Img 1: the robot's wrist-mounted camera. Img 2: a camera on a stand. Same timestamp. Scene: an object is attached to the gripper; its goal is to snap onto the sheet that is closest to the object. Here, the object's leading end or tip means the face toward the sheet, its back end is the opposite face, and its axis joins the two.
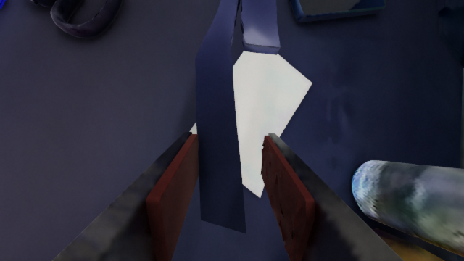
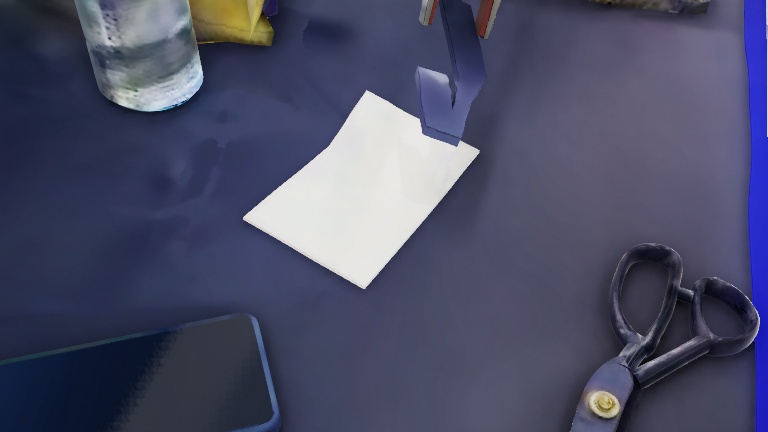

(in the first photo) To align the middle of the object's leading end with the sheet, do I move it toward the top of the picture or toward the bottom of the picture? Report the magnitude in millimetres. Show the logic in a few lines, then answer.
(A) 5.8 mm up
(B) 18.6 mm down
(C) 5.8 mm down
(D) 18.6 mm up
Leading end at (233, 81), sheet at (256, 111)
Gap along the axis ≈ 89.7 mm
Pushed straight on, it lands at (214, 114)
Its miss has a component of 4.9 px toward the bottom of the picture
Scale that way ≈ 0.85 px/mm
Offset = 4.9 / 0.85 = 5.8 mm
So: A
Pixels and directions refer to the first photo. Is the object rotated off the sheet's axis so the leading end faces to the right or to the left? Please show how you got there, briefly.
Leading end at (233, 81)
10 mm back along its center line: (233, 72)
If it were straight, that would be at (237, 72)
The difference has a component of 4.4 px to the left
At about 1.98 px/mm, that's 4.4 / 1.98 = 2.2 mm
Its back end leans asin(2.2 / 10) = 13° that way, so its leading end points to the right
So: Right
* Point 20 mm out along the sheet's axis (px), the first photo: (263, 107)
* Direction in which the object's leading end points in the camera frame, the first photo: [0.00, 0.11, 0.99]
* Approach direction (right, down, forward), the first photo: [-0.22, 0.10, 0.97]
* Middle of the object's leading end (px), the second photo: (452, 68)
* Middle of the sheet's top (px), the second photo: (367, 177)
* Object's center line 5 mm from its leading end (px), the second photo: (454, 62)
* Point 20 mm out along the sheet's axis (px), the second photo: (367, 155)
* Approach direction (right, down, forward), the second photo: [-0.05, 0.70, 0.71]
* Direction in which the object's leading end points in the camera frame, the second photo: [-0.27, 0.67, 0.70]
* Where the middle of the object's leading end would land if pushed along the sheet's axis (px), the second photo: (438, 174)
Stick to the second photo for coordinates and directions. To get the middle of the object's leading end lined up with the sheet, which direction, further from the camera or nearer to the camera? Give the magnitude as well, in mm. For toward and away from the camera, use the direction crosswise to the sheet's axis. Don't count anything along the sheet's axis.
Nearer, 9.2 mm
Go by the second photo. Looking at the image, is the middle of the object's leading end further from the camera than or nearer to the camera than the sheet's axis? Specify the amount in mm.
Further, 9.2 mm
